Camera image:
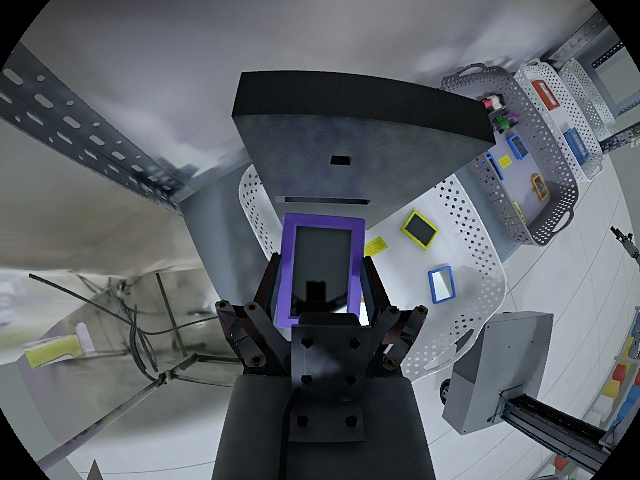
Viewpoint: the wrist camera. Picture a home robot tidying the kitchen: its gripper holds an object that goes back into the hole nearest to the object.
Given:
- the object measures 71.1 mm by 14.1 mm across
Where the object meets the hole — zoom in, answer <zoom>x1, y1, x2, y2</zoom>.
<zoom>230, 170, 420, 360</zoom>
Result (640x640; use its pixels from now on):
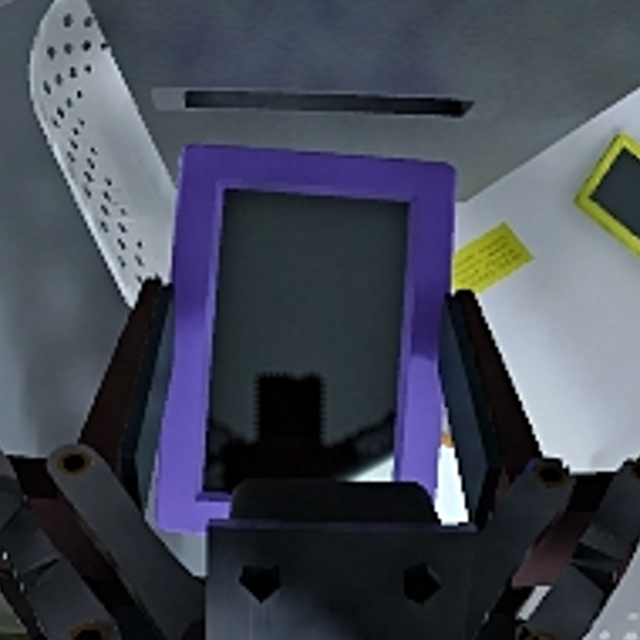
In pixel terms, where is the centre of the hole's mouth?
(329, 103)
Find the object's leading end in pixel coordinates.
(319, 154)
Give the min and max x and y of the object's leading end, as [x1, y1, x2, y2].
[181, 139, 458, 170]
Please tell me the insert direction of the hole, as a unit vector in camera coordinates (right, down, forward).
[0.01, -0.99, 0.12]
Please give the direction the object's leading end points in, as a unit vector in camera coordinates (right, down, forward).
[0.07, -0.99, 0.11]
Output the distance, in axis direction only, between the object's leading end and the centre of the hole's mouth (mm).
12 mm
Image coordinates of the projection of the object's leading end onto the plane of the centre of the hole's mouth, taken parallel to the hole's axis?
(320, 111)
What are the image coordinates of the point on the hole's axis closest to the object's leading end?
(328, 147)
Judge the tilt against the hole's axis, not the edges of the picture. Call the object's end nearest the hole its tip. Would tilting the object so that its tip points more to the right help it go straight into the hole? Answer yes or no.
no
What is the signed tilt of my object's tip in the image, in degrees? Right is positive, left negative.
3.2°
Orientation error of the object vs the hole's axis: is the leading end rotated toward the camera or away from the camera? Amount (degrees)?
toward, 0.6 deg
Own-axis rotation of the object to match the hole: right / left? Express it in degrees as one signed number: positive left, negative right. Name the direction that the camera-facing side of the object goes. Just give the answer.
-1.6
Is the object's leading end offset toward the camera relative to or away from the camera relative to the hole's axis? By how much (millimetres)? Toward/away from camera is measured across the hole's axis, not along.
Hard to tell from this view: probably between 2 mm away and 15 mm away. I'd look again from closer, or from another side.
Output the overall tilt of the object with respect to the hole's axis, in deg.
3.3 deg
